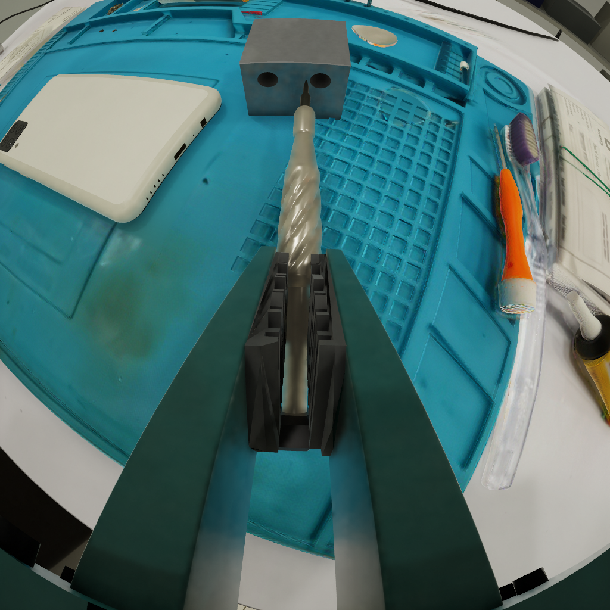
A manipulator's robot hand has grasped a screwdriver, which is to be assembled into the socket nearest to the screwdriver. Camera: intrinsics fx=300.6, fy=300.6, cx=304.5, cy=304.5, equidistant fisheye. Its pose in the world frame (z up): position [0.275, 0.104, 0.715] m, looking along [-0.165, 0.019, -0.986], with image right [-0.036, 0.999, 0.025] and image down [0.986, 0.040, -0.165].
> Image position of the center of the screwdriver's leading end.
[306, 80]
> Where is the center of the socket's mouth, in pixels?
[320, 80]
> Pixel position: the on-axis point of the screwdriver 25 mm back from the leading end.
[304, 124]
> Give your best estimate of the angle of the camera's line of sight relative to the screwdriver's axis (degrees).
41
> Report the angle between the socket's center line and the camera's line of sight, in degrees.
38
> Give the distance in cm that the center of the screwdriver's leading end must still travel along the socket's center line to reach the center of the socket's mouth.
0.30 cm
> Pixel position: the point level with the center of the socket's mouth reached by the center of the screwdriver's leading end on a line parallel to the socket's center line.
[306, 76]
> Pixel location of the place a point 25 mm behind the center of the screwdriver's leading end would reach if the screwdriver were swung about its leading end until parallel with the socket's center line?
[304, 122]
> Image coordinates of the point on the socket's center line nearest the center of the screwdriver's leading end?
[320, 85]
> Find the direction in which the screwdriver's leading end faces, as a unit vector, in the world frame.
[-1.00, -0.01, 0.05]
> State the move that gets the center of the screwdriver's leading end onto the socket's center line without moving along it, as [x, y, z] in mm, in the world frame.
[0.0, 5.7, -2.0]
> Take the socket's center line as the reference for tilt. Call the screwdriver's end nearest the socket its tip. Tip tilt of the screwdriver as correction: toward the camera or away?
As correction, the tip should be tilted 3° away from the camera.
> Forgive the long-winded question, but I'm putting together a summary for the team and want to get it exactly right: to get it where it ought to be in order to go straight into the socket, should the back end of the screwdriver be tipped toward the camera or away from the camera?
Toward
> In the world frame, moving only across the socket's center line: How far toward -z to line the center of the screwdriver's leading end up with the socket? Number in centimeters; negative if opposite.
+0.20
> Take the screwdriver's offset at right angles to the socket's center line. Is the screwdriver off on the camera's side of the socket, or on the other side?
the camera's side
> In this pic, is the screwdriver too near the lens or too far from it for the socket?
Too near
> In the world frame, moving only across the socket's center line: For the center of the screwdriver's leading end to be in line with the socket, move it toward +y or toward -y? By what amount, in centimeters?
0.57 cm +y
